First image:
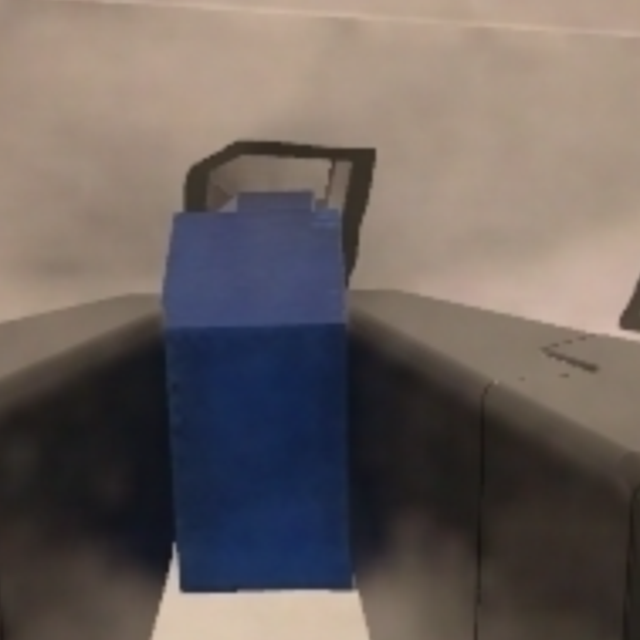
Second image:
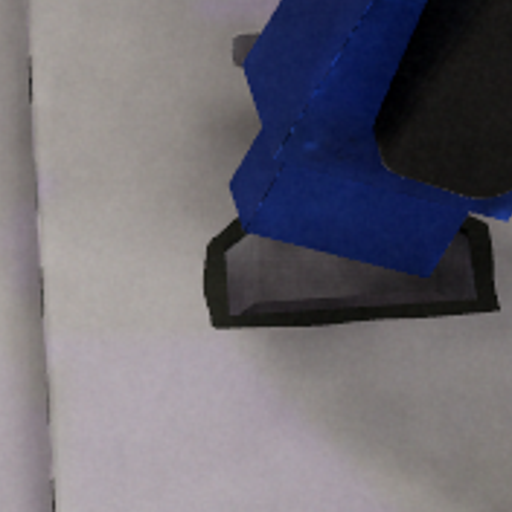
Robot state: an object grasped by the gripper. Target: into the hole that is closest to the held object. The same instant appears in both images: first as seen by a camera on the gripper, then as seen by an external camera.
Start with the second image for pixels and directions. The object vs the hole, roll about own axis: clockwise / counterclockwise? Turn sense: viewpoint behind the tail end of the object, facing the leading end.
counterclockwise
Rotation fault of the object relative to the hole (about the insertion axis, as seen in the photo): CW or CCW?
CCW
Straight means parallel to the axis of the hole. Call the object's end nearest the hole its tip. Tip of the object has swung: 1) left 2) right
1
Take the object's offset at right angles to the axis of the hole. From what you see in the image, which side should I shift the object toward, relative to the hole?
The right
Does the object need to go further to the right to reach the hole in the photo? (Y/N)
Y
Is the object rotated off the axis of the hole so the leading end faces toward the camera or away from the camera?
toward
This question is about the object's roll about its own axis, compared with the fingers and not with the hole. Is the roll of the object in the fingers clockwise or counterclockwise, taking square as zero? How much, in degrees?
1° counterclockwise
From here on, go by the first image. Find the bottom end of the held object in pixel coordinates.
(266, 287)
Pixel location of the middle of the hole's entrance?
(271, 233)
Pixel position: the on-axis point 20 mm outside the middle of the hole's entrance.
(270, 449)
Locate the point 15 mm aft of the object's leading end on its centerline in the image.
(262, 380)
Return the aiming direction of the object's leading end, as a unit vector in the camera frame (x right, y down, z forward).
[0.00, -0.44, 0.90]
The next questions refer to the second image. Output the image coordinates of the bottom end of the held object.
(326, 223)
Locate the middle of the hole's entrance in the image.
(348, 262)
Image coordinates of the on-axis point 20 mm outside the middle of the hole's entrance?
(344, 69)
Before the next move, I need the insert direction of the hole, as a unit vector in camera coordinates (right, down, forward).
[-0.02, 0.75, 0.66]
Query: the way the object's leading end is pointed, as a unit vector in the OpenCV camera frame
[-0.48, 0.73, 0.49]
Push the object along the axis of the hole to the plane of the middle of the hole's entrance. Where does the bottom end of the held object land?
(327, 262)
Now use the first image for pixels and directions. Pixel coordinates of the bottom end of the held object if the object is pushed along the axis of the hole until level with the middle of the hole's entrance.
(267, 245)
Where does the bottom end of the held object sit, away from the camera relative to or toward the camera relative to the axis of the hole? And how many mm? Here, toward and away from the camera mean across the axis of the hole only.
1.7 mm away
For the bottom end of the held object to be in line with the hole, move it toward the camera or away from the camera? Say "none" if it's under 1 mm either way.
toward
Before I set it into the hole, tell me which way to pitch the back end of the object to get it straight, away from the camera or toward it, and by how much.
Away from the camera by 28°
